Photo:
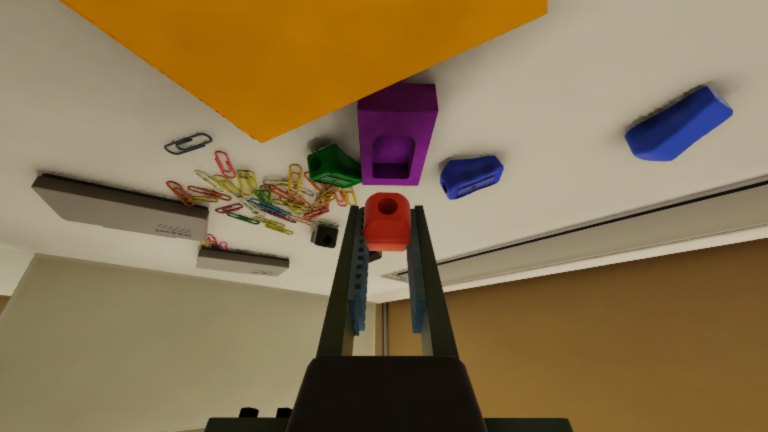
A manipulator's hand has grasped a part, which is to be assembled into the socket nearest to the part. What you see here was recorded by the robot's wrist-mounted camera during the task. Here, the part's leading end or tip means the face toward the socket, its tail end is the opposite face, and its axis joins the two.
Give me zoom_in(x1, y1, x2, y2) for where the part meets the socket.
zoom_in(260, 50, 490, 280)
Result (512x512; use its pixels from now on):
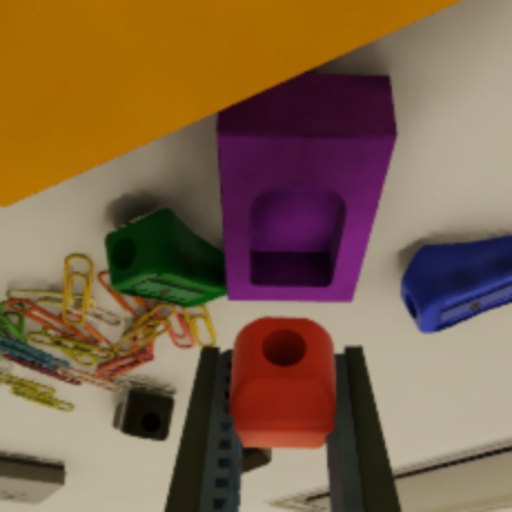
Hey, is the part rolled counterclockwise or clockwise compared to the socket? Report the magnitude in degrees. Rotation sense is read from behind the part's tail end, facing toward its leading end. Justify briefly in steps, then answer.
Across its leading end, its midline runs from x=236, y=367 to x=329, y=369
Matched to the socket, that would run from x=235, y=366 to x=329, y=370
So it's rolled about 2° counterclockwise
Final answer: counterclockwise, 2°
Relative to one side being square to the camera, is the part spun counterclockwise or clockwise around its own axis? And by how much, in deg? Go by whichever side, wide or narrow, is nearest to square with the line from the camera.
clockwise, 1°
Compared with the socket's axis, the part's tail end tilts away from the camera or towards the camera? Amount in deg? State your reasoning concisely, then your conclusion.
Leading end at x=282, y=368
10 mm back along its center line: x=282, y=410
If it were straight, that would be at x=283, y=413
The difference has a component of 2.2 px towards the camera
At about 1.91 px/mm, that's 2.2 / 1.91 = 1.2 mm
Its tail end leans asin(1.2 / 10) = 7° that way, so its leading end points away from the camera
Final answer: towards, 7°
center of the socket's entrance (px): x=295, y=242
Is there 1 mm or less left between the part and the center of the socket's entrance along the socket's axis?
no
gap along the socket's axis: 33.4 mm
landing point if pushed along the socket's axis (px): x=281, y=237
